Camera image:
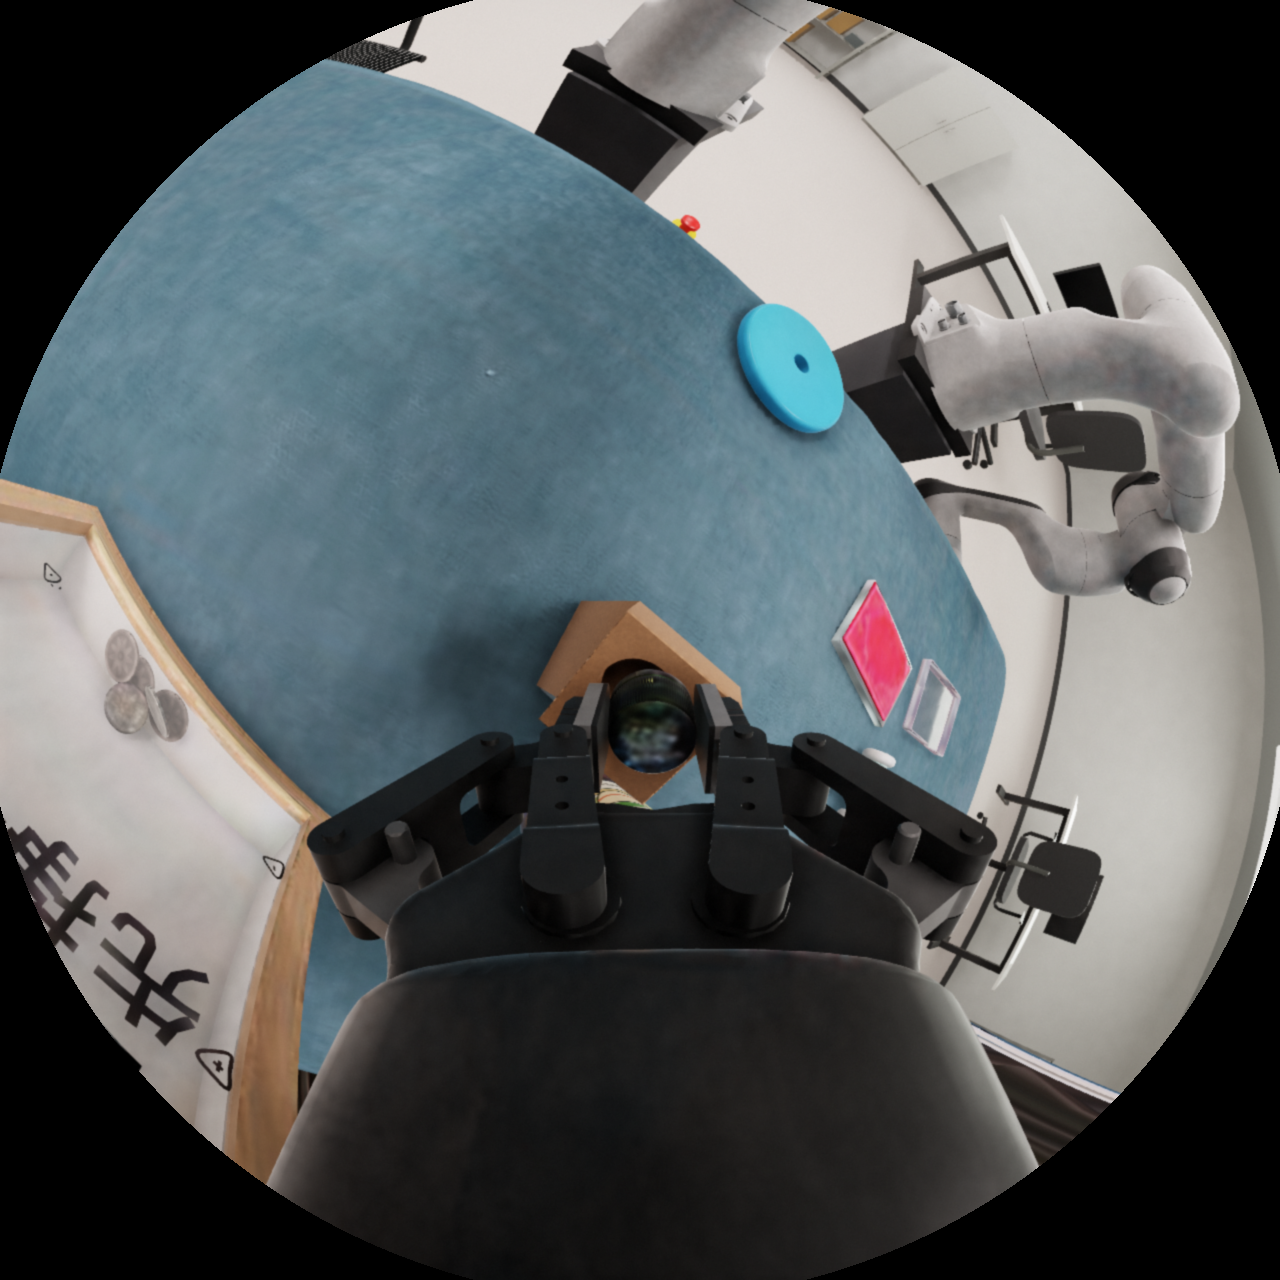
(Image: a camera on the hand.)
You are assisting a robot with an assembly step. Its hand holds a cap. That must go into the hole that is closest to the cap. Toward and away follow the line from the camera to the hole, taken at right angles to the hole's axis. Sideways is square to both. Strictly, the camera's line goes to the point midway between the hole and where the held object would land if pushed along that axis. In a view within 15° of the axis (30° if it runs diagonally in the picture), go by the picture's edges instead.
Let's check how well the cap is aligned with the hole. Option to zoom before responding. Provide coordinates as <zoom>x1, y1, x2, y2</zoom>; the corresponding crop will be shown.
<zoom>550, 610, 750, 810</zoom>
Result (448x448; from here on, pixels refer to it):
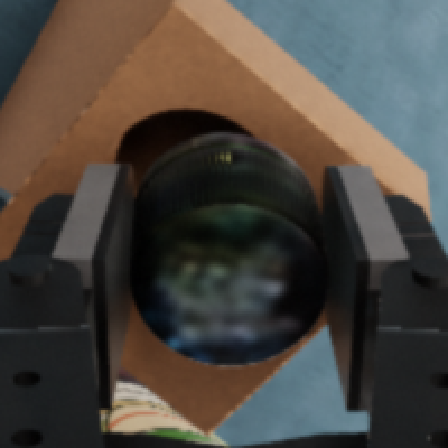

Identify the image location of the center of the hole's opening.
[191, 208]

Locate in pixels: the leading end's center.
[226, 214]

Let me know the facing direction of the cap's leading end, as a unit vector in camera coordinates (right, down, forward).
[-0.01, -0.42, 0.91]

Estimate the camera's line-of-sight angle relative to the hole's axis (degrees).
22.8°

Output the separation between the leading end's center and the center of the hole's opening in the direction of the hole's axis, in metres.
0.007 m

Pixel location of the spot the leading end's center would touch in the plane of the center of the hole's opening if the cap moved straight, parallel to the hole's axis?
[232, 199]

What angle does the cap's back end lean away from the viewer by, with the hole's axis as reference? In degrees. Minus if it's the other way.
7.2

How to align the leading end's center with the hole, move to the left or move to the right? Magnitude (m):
left, 0.006 m

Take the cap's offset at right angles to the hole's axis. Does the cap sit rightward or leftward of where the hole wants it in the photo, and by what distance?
Rightward, 6 mm

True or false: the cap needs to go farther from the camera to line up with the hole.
True

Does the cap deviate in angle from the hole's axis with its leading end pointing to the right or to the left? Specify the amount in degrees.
left, 14.4°

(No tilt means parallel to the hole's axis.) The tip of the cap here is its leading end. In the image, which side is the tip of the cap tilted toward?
Left

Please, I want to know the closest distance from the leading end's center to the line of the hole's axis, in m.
0.007 m
